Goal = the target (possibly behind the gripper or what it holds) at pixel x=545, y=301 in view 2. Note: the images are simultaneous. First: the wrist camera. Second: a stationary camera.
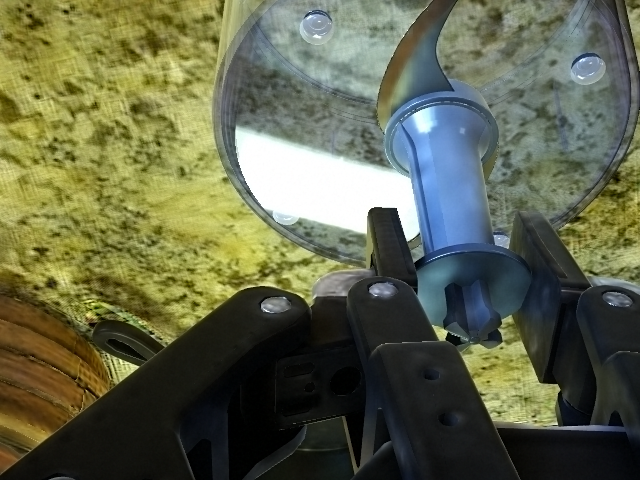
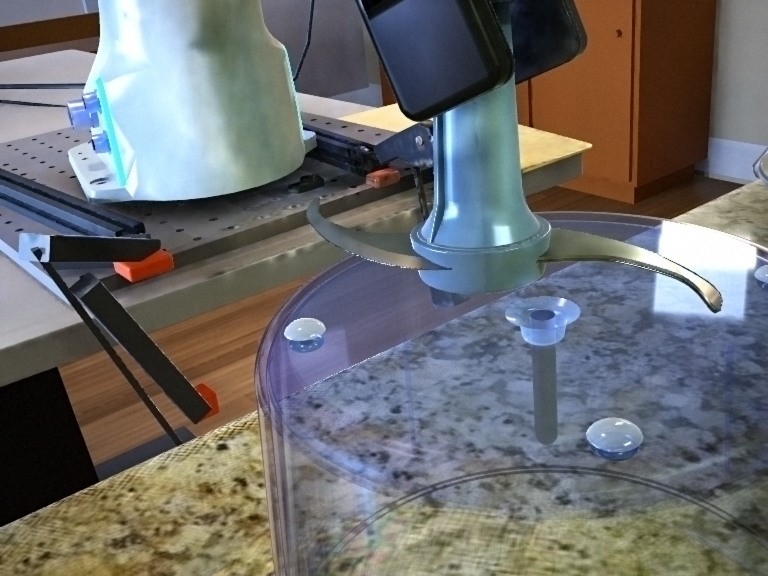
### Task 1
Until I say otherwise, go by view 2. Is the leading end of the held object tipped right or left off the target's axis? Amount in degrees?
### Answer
0°

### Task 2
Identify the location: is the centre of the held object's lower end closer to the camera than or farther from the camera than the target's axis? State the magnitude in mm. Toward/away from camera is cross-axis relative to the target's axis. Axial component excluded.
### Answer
farther, 9.3 mm

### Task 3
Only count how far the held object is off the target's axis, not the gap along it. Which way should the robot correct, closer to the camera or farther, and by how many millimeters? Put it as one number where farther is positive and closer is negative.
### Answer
-9.3 mm

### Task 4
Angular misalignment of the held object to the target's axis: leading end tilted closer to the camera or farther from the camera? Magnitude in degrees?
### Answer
closer, 3°

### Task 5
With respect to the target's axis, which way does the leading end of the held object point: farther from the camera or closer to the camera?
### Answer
closer
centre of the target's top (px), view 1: (419, 154)
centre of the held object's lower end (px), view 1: (436, 118)
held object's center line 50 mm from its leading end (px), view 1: (461, 267)
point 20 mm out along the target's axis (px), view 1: (422, 206)
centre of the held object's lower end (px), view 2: (481, 271)
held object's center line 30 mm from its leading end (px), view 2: (475, 129)
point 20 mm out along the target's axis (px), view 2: (543, 206)
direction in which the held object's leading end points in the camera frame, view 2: [0.08, 0.93, 0.36]
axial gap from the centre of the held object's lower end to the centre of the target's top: 3.0 mm
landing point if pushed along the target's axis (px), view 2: (482, 284)
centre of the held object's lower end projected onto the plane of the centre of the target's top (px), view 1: (436, 111)

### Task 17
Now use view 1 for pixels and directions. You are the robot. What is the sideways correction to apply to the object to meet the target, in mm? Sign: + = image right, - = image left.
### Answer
-5.3 mm
